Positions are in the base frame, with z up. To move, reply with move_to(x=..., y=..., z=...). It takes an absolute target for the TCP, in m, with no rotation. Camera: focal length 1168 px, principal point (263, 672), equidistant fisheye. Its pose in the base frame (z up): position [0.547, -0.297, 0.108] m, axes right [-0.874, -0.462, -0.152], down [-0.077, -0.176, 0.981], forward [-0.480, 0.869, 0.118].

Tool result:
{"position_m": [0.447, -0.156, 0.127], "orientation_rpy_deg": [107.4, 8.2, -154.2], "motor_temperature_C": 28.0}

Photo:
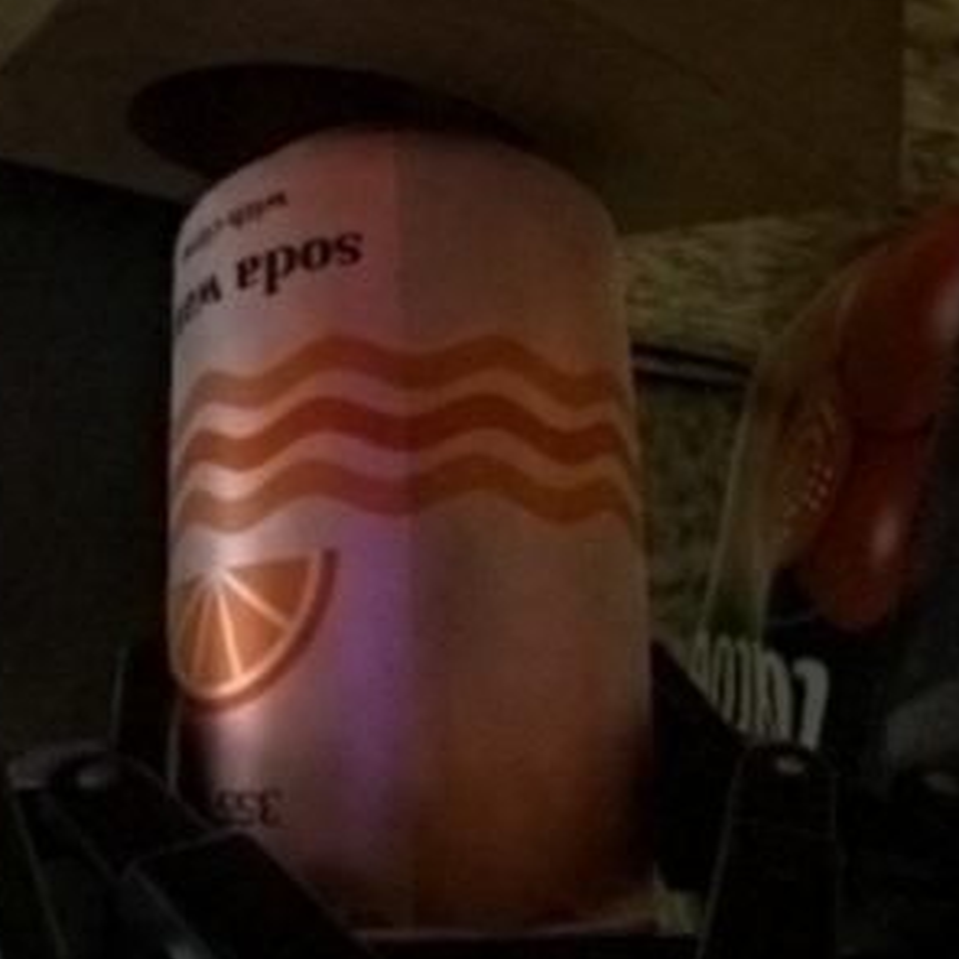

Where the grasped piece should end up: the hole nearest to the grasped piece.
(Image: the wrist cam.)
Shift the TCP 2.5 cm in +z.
move_to(x=0.447, y=-0.156, z=0.152)
